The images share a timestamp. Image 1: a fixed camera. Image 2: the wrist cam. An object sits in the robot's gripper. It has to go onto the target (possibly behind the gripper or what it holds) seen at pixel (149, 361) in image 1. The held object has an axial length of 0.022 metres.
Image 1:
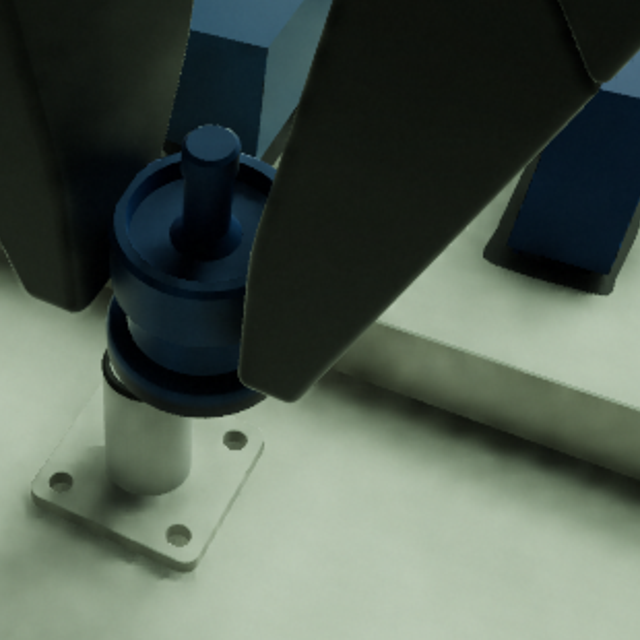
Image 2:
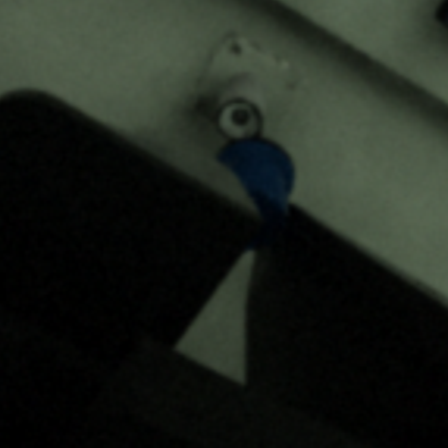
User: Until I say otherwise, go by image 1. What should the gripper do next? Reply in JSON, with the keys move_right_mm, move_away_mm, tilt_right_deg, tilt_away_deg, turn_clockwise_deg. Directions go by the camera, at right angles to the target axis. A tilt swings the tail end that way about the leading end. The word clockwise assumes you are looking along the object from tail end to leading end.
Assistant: {"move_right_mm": -4.0, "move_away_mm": 5.2, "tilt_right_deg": 1, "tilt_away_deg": 8, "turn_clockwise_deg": 0}
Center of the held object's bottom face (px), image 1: (199, 342)
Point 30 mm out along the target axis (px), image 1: (155, 70)
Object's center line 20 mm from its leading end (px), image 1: (209, 166)
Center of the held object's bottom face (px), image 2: (253, 170)
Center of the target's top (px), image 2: (238, 121)
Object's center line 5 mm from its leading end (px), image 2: (250, 185)
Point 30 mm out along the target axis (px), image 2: (222, 193)
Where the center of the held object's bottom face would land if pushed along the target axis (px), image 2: (257, 150)
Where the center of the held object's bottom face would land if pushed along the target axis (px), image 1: (195, 410)
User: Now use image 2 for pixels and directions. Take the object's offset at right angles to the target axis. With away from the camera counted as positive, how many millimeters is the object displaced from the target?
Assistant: 5 mm
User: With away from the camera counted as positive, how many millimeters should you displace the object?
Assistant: -5 mm
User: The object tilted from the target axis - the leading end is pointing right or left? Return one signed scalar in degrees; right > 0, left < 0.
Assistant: 0.2
